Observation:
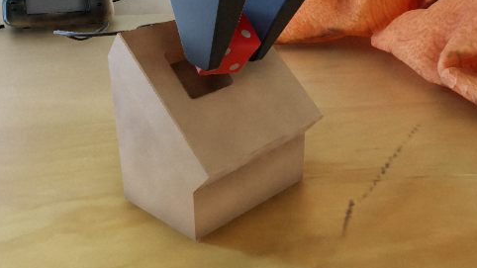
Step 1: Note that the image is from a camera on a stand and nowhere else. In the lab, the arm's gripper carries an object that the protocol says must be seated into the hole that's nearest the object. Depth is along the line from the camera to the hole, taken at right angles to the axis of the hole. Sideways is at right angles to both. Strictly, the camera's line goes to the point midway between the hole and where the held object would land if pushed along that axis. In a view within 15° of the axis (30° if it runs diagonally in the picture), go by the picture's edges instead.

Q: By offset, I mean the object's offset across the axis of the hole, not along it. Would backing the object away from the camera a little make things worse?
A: Yes
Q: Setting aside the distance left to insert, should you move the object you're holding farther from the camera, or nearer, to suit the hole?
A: Nearer
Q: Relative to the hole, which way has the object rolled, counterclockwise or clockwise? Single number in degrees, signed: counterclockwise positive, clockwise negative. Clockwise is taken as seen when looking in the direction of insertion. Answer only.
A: -13
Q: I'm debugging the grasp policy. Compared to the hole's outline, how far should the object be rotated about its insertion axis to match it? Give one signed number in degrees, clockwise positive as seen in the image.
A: -13°
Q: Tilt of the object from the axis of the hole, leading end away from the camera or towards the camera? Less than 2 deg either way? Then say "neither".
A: Towards
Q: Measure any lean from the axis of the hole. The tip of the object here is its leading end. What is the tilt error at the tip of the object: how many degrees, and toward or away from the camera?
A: 4° toward the camera
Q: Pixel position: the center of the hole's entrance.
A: (199, 68)
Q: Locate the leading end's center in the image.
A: (210, 56)
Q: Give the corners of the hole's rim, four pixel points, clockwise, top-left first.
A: (161, 53), (207, 40), (236, 83), (191, 100)
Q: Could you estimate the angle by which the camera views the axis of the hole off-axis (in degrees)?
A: 44 deg
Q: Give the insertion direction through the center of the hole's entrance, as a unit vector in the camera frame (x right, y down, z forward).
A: [-0.43, 0.49, 0.76]
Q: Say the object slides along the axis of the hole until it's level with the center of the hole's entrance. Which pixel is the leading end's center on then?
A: (207, 60)
